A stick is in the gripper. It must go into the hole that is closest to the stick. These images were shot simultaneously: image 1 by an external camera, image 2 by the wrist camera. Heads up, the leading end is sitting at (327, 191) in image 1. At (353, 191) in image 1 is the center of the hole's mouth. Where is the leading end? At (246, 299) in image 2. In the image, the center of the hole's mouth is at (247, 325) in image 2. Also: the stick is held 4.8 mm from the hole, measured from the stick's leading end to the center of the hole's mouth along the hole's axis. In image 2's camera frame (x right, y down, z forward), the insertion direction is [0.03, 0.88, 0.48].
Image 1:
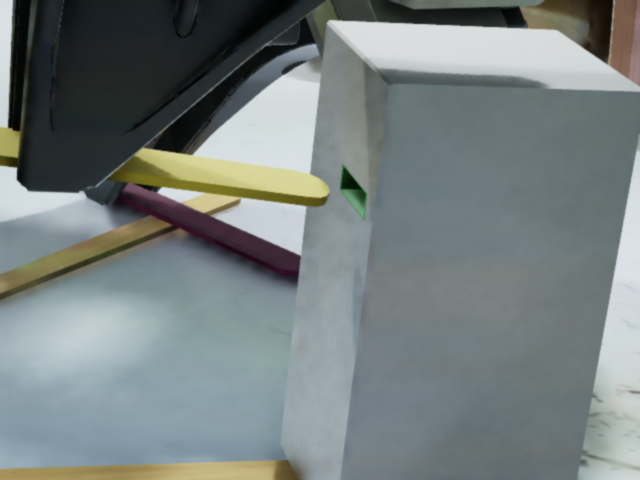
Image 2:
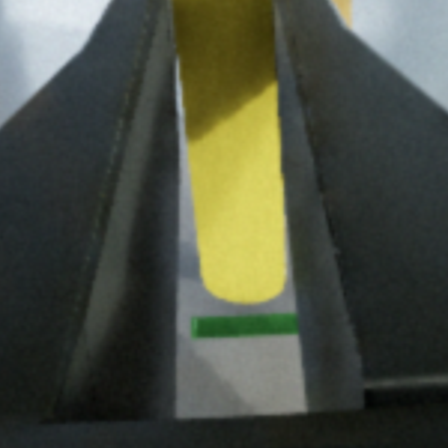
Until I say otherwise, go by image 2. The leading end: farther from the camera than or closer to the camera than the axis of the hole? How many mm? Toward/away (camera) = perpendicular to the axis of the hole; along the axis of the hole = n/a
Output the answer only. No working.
Farther, 0.1 mm
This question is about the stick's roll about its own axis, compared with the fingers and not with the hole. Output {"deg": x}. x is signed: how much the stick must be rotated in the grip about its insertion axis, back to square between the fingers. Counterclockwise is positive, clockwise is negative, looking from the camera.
{"deg": 3}
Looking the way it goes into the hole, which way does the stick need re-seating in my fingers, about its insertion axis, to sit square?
Counterclockwise
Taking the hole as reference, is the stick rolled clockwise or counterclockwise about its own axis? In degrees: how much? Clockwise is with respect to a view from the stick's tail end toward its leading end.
Clockwise, 4 deg
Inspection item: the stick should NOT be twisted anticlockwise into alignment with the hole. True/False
False
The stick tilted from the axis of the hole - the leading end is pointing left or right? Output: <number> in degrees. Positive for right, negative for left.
1
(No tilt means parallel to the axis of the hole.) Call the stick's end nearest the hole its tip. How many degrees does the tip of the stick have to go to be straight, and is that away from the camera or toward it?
8°, toward the camera
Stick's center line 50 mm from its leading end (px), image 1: (50, 152)
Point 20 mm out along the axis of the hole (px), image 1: (244, 189)
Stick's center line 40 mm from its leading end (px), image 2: (230, 64)
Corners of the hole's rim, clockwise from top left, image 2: (196, 318), (297, 313), (300, 333), (196, 337)
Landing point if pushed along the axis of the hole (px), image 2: (247, 325)
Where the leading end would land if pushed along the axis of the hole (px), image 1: (353, 191)
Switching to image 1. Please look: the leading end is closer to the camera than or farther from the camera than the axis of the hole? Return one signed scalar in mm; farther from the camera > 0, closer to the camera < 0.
0.0
